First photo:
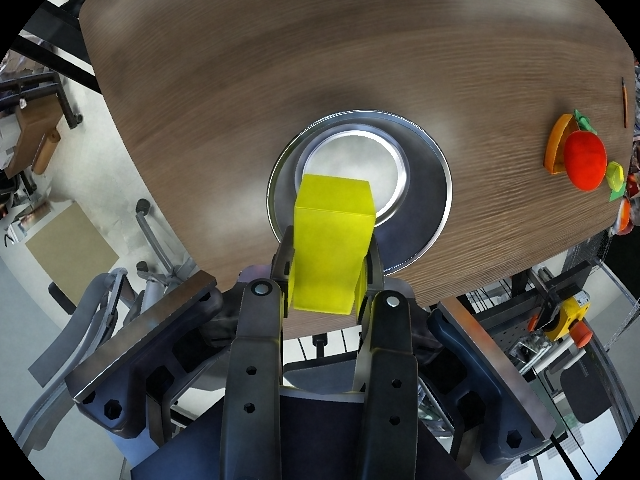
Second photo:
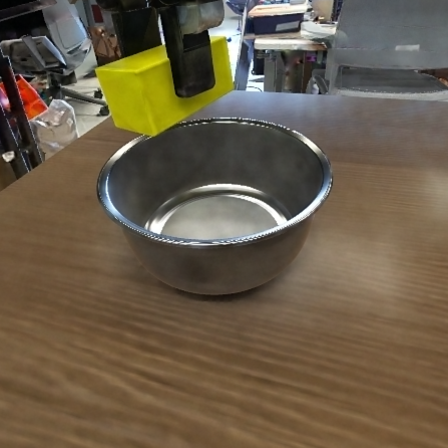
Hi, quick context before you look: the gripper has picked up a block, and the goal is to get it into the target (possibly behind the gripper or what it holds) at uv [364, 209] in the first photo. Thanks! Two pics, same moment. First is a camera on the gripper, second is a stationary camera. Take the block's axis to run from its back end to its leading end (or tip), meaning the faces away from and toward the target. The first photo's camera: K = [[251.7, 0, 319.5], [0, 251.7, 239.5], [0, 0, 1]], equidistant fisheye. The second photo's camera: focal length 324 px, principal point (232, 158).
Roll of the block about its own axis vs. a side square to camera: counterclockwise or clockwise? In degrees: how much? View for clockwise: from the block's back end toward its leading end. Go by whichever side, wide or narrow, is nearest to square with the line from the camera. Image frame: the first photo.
clockwise, 3°
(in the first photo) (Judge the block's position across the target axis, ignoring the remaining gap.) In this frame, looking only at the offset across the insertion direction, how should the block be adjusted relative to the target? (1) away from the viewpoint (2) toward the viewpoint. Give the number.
1
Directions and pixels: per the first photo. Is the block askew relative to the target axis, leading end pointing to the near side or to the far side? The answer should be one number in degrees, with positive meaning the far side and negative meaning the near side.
-2
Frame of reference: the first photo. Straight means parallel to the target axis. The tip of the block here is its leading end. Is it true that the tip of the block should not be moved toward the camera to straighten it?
Yes
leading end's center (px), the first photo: (330, 230)
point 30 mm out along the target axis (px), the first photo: (374, 237)
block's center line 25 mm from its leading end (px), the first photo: (327, 264)
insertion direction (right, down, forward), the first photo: [-0.02, -0.56, 0.83]
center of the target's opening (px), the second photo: (215, 162)
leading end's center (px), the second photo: (179, 108)
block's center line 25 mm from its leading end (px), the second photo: (167, 59)
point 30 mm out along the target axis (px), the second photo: (212, 107)
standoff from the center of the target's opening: 25.3 mm
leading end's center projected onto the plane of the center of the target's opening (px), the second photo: (183, 150)
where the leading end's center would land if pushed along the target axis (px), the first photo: (327, 207)
